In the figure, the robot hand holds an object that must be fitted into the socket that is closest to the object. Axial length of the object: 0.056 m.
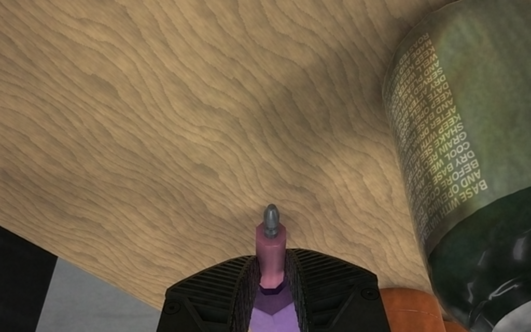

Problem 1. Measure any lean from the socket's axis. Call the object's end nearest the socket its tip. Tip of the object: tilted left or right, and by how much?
Left by 8°

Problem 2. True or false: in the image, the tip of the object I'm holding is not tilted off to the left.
False

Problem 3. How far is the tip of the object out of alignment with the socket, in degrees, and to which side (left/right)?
8 degrees, left

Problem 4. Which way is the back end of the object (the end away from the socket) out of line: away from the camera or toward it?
Toward it

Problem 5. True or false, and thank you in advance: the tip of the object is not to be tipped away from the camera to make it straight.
True
